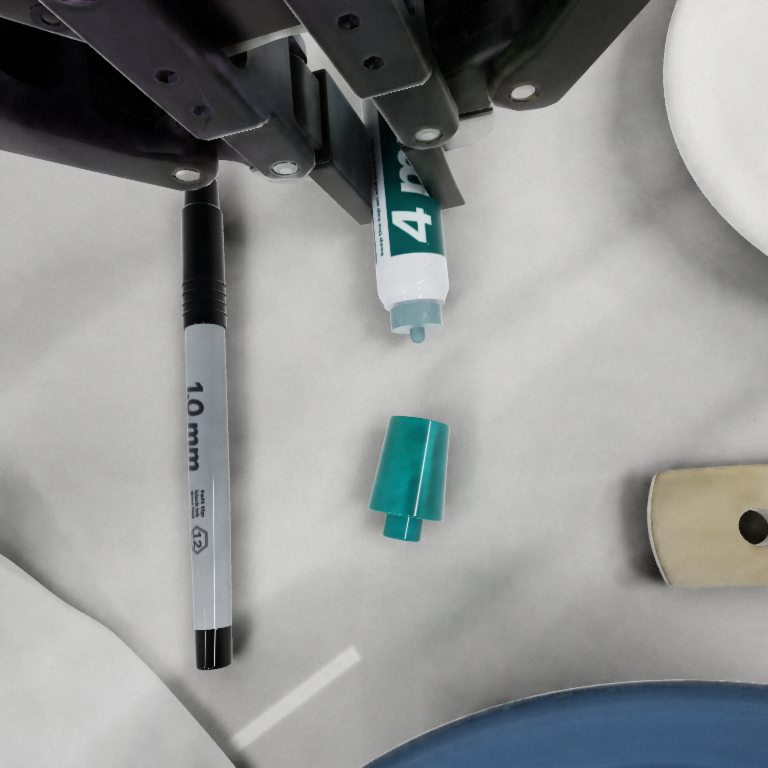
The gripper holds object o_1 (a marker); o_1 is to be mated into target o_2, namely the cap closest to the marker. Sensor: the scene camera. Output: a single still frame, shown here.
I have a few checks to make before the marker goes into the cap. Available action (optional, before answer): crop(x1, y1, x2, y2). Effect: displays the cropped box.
crop(230, 190, 550, 510)
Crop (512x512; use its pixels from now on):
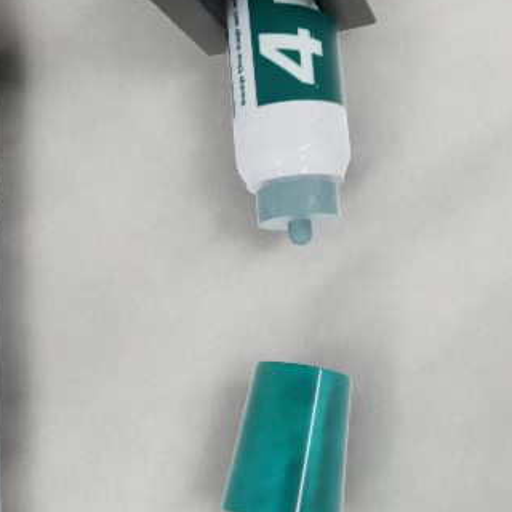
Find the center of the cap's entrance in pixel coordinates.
(303, 370)
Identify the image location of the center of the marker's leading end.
(301, 246)
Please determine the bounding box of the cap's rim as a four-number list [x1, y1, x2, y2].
[259, 361, 346, 379]
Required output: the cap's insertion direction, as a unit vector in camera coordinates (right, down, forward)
[-0.16, 0.97, -0.17]
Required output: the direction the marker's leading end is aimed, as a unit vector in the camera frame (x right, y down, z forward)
[0.09, 0.99, -0.10]
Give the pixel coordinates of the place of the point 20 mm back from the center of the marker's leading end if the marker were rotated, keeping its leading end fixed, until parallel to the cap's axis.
(321, 122)
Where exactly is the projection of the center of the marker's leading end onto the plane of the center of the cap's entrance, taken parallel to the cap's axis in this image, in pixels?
(282, 364)
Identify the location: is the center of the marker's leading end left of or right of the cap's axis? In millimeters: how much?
3 mm left
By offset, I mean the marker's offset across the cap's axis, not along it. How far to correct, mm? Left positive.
-3 mm
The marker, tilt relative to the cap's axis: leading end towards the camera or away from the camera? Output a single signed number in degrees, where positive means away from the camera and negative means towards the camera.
+5
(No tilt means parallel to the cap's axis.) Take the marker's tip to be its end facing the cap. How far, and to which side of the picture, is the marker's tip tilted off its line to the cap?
14° to the right
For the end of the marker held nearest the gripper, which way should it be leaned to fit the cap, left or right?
right
